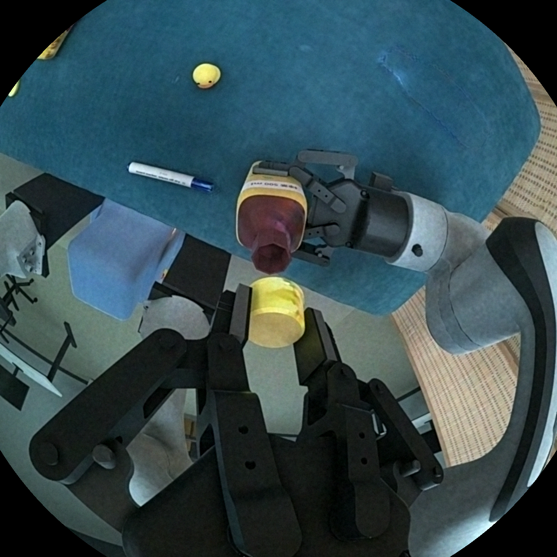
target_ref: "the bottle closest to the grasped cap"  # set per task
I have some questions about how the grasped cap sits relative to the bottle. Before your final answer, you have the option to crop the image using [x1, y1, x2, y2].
[180, 220, 340, 380]
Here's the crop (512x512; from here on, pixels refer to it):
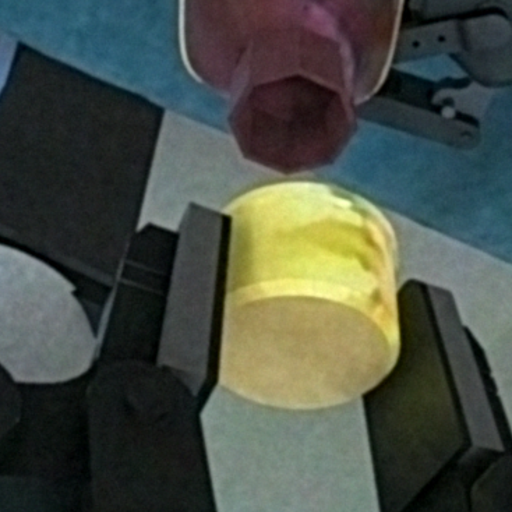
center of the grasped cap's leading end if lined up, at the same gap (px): x=294, y=251
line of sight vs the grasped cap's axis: 43 degrees
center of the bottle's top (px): x=292, y=124
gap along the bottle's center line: 0.0376 m

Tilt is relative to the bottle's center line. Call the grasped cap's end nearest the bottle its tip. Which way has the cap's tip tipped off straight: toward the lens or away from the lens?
Away from the lens, by 2°.
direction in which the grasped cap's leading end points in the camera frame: [0.00, -0.61, 0.79]
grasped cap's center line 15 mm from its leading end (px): x=299, y=320
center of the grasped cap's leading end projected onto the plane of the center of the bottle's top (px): x=298, y=129

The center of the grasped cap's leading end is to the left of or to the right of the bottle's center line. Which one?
right

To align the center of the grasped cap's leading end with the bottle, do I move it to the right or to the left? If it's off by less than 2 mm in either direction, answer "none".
none
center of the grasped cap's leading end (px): x=301, y=255

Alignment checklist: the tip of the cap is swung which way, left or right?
right
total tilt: 3 degrees
